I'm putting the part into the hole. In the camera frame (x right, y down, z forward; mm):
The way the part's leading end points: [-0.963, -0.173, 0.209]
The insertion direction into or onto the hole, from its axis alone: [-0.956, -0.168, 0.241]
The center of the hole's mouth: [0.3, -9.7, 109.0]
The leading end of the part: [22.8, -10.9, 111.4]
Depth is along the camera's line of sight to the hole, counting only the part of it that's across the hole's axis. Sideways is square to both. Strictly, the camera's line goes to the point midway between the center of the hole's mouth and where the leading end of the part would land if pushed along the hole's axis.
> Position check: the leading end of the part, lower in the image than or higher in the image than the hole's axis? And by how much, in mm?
4.1 mm higher

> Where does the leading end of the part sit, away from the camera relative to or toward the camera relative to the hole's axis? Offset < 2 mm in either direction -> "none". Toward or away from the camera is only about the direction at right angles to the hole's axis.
away

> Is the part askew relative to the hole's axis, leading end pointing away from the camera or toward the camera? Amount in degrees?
2° toward

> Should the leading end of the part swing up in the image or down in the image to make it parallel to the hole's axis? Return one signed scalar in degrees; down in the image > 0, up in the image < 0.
0
